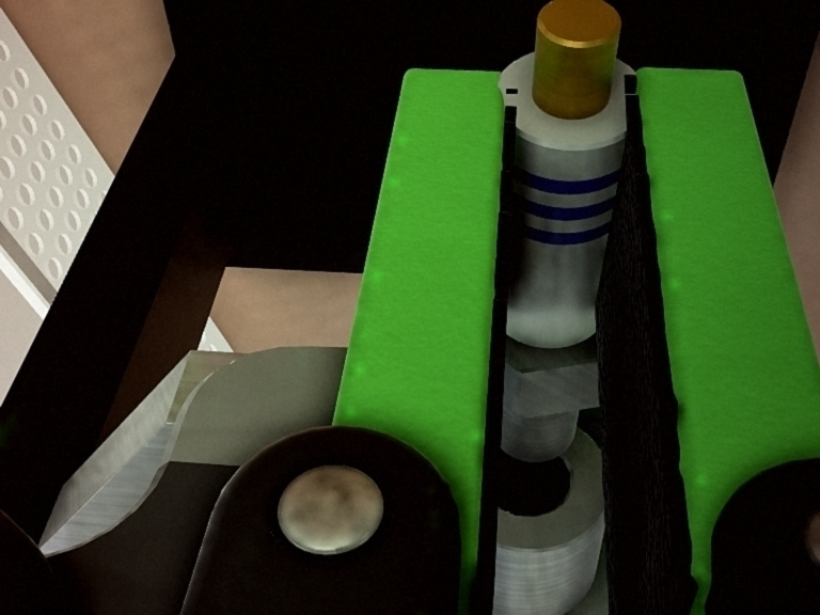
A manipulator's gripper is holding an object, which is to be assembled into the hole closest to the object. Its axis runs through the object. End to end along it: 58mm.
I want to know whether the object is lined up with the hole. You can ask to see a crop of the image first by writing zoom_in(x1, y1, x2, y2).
zoom_in(330, 160, 780, 610)
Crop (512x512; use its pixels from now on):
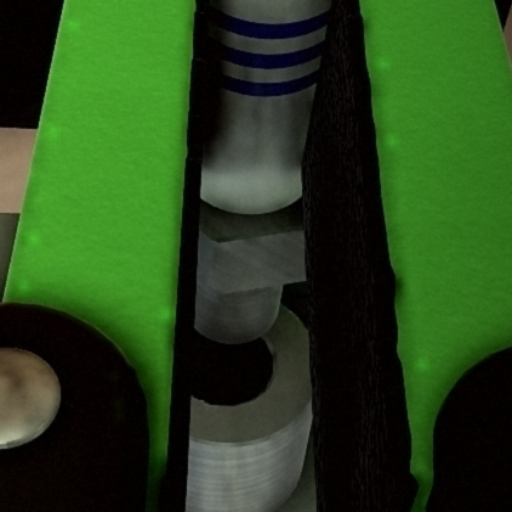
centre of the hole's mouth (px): (223, 360)
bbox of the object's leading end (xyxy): [182, 262, 278, 346]
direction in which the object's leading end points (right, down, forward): [0.04, 0.60, 0.80]
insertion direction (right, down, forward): [0.03, 0.71, 0.70]
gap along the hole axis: 0.35 cm
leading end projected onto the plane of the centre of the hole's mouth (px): (228, 324)
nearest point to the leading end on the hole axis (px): (224, 339)
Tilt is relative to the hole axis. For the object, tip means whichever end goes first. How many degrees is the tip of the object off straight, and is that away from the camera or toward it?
8°, away from the camera
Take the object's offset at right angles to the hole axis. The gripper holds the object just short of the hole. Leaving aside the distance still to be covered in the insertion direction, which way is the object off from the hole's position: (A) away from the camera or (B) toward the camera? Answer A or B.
A
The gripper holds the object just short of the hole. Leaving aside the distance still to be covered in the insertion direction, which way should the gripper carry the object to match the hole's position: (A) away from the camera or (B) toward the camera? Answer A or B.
B
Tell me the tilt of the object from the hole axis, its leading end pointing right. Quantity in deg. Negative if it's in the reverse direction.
-1
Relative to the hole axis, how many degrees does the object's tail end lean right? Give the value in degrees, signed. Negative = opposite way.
1
